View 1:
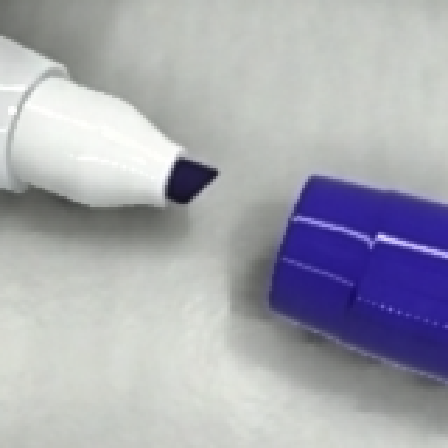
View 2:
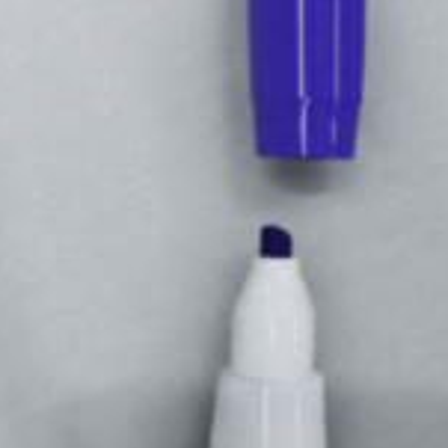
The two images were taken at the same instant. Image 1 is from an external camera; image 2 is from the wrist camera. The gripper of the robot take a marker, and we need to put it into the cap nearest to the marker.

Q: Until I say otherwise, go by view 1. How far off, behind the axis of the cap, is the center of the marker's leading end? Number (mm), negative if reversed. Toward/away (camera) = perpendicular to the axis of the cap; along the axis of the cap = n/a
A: 3
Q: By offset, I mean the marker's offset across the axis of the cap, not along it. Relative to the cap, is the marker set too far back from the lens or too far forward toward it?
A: Too far back from the lens, 3 mm.
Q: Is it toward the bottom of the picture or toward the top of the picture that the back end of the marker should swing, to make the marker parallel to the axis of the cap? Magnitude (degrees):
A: down, 1 deg
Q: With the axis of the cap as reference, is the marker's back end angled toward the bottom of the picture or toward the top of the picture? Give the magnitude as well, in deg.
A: up, 1 deg
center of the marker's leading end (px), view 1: [216, 184]
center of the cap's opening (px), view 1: [290, 242]
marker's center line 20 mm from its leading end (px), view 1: [53, 125]
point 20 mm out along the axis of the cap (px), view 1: [111, 180]
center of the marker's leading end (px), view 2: [273, 225]
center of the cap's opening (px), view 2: [304, 158]
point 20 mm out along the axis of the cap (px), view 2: [301, 297]
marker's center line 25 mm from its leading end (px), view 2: [267, 395]
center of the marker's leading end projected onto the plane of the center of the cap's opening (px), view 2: [275, 157]
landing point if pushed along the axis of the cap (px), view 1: [303, 212]
